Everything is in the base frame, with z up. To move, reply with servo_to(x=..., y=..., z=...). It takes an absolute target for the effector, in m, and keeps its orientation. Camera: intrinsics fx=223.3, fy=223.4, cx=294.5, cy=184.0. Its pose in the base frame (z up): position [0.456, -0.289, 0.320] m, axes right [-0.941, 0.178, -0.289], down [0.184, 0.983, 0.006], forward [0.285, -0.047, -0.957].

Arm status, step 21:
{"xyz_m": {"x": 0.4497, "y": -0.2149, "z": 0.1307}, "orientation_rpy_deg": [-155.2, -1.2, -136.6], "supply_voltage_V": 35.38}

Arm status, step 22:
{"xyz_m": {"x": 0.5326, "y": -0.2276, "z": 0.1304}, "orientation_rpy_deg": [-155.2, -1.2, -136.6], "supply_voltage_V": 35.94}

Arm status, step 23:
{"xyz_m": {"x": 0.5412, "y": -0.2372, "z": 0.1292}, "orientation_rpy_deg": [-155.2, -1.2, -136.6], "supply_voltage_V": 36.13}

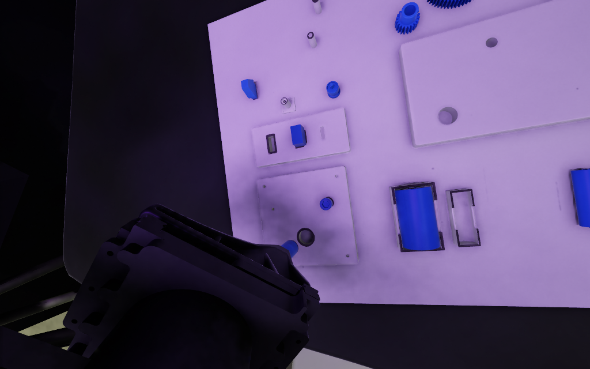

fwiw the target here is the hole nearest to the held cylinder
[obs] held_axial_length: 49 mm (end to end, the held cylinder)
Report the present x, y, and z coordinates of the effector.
{"x": 0.5412, "y": -0.2372, "z": 0.1292}
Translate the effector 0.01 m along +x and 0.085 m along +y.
servo_to(x=0.5512, y=-0.1522, z=0.1292)
